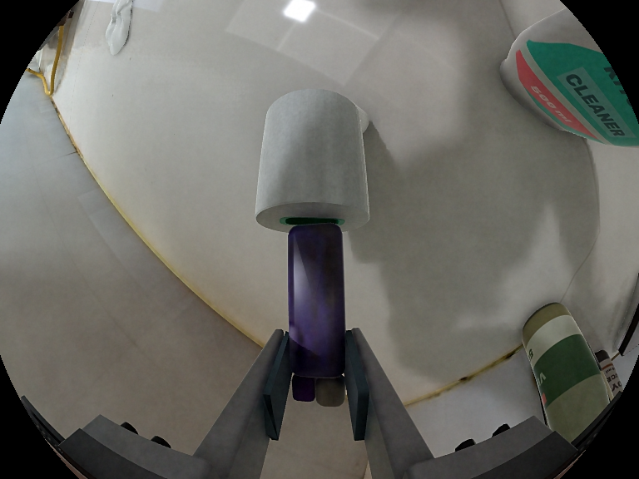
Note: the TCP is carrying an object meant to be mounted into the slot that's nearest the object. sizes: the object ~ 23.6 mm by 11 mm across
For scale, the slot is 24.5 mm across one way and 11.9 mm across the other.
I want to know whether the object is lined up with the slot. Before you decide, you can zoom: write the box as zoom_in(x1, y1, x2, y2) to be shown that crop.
zoom_in(190, 150, 430, 390)
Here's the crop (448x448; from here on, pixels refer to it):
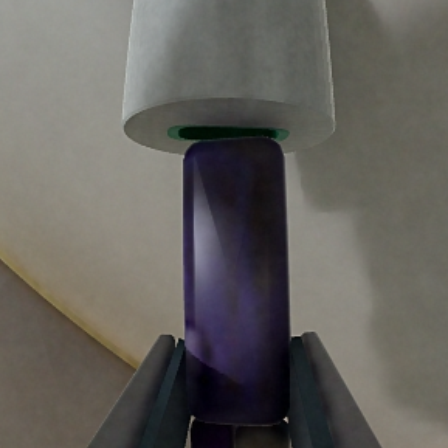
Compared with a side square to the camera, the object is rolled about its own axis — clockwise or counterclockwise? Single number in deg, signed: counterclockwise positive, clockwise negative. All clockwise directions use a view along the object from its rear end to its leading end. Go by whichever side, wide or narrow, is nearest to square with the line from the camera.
11.3
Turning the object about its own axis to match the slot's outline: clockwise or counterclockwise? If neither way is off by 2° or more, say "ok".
clockwise
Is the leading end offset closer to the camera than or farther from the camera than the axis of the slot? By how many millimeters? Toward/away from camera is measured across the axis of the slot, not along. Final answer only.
3.5 mm closer
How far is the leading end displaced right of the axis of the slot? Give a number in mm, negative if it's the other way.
1.3
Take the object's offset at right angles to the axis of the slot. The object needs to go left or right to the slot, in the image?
Left
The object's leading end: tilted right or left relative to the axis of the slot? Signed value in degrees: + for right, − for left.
-1.0
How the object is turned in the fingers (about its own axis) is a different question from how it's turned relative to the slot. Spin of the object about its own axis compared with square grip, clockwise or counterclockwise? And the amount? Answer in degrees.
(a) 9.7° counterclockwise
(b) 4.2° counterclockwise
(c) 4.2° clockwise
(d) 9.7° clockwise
a
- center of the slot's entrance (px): (228, 134)
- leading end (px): (233, 139)
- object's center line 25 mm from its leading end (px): (235, 247)
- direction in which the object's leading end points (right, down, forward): [-0.02, -0.98, 0.21]
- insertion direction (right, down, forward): [0.00, -0.98, 0.20]
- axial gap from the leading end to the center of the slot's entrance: 2.2 mm
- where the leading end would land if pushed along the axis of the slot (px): (233, 130)
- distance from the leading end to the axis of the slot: 3.8 mm
